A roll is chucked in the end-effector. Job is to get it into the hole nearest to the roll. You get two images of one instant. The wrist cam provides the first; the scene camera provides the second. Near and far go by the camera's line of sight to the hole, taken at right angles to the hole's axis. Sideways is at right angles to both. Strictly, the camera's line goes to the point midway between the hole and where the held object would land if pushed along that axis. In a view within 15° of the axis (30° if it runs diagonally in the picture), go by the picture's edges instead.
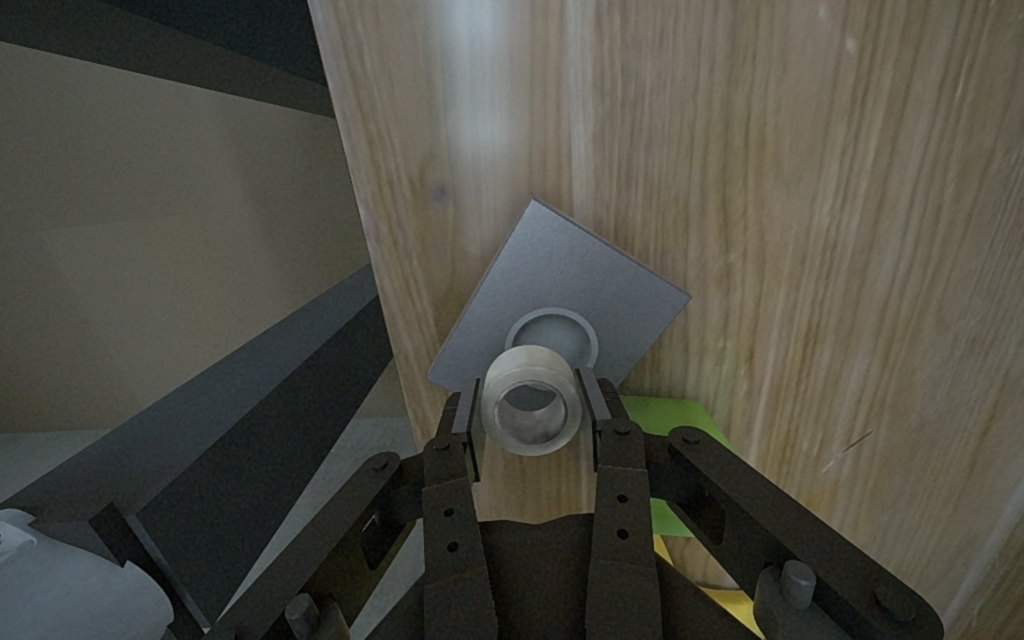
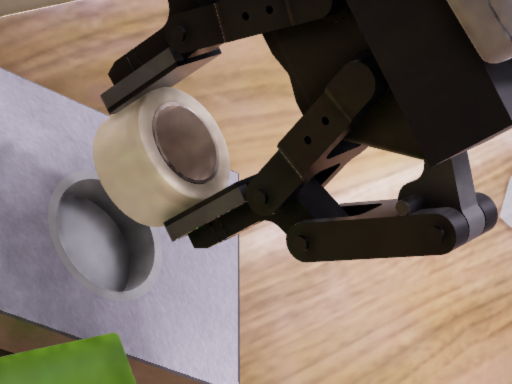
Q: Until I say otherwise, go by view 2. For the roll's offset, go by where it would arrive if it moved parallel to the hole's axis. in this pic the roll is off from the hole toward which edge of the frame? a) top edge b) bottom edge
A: a
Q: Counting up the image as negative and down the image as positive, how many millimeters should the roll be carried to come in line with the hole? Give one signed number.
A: +12 mm
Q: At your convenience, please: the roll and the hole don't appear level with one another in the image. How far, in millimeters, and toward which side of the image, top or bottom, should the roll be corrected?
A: Toward the bottom, 12 mm
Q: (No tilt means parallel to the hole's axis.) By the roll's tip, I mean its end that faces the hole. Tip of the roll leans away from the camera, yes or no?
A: No
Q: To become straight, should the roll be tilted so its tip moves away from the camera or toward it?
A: It should be tilted so its tip moves away from the camera.
